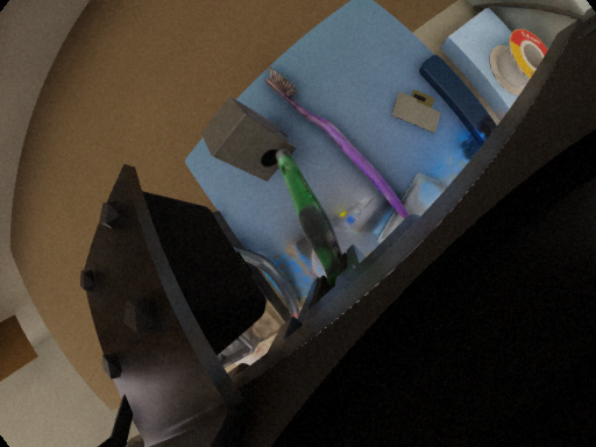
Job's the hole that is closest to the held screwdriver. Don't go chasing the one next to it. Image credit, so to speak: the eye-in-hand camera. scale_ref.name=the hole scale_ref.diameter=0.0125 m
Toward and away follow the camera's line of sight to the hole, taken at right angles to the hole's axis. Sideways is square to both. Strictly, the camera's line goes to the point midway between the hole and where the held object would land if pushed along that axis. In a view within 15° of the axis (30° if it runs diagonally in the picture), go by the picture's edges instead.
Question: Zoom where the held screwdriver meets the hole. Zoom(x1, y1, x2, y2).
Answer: zoom(240, 110, 360, 230)
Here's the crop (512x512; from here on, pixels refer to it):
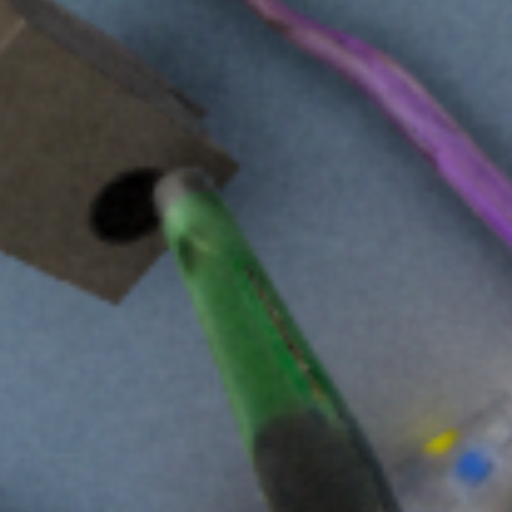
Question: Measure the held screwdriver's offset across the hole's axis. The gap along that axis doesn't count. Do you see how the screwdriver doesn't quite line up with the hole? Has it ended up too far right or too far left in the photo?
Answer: It's ended up too far right.
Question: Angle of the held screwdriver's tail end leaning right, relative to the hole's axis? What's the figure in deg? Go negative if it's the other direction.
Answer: -9.3
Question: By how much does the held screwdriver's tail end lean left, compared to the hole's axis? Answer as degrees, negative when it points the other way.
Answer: +9.3
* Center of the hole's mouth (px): (132, 206)
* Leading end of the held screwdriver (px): (179, 186)
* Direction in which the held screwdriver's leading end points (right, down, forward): [-0.34, -0.78, 0.52]
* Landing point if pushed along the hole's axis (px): (172, 178)
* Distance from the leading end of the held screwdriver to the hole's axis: 7.7 mm
